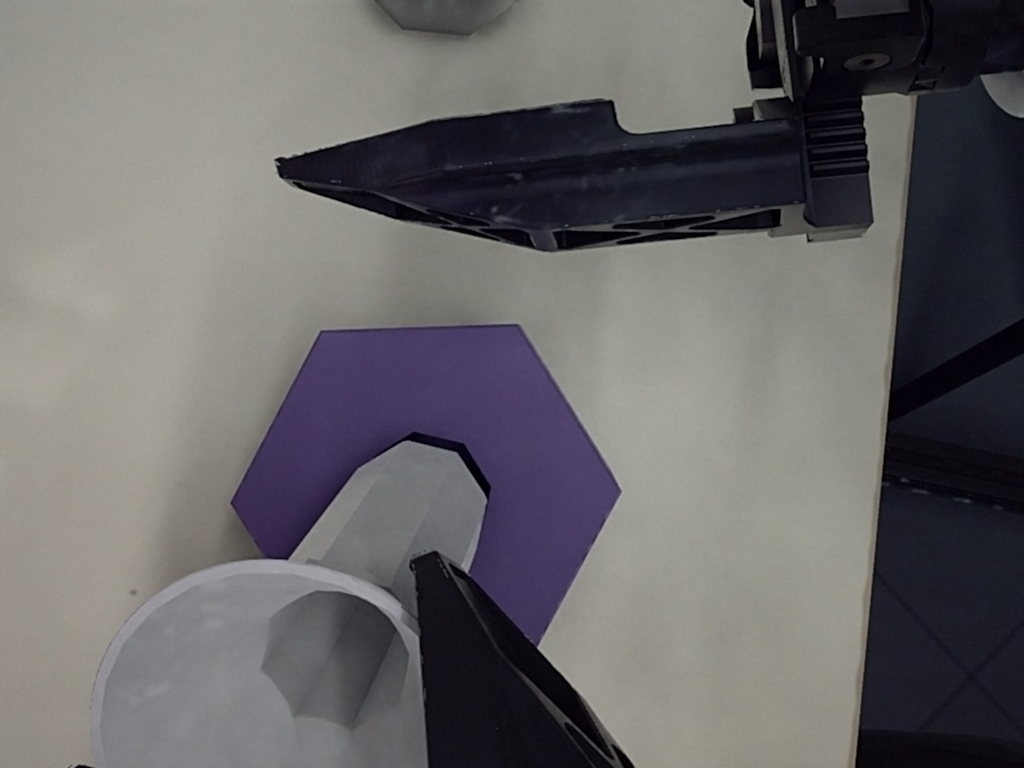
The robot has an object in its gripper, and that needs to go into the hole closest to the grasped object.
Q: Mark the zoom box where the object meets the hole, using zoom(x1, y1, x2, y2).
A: zoom(230, 320, 620, 710)
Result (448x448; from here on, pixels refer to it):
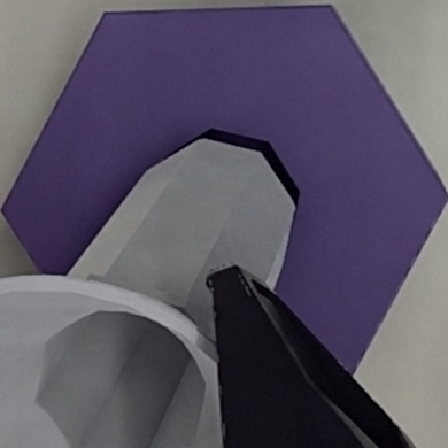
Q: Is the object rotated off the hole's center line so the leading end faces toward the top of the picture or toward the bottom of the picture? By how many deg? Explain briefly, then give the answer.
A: Leading end at [220, 208]
50 mm back along its center line: [137, 359]
If it were straight, that would be at [174, 274]
The difference has a component of 87.3 px toward the bottom of the picture
At about 8.78 px/mm, that's 87.3 / 8.78 = 9.9 mm
Its tail end leans asin(9.9 / 50) = 11° that way, so its leading end points toward the top of the picture
=> Up, 11°
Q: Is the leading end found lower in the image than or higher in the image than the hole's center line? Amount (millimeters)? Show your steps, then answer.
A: Leading end at [220, 208], hole at [223, 204]
Gap along the axis ≈ 17.7 mm
Pushed straight in, it lands at [231, 192]
Its miss has a component of 11.6 px toward the top of the picture
Scale that way ≈ 6.09 px/mm
Offset = 11.6 / 6.09 = 1.9 mm
=> Higher, 1.9 mm
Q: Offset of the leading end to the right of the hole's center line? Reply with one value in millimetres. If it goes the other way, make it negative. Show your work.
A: Leading end at [220, 208], hole at [223, 204]
Gap along the axis ≈ 17.7 mm
Pushed straight in, it lands at [231, 192]
Its miss has a component of 7.2 px right
Scale that way ≈ 6.11 px/mm
Offset = 7.2 / 6.11 = 1.2 mm
=> +1.2
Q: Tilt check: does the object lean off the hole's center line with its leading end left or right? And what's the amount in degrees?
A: Right, 5°
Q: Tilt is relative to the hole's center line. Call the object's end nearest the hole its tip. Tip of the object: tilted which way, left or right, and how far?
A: 5° to the right
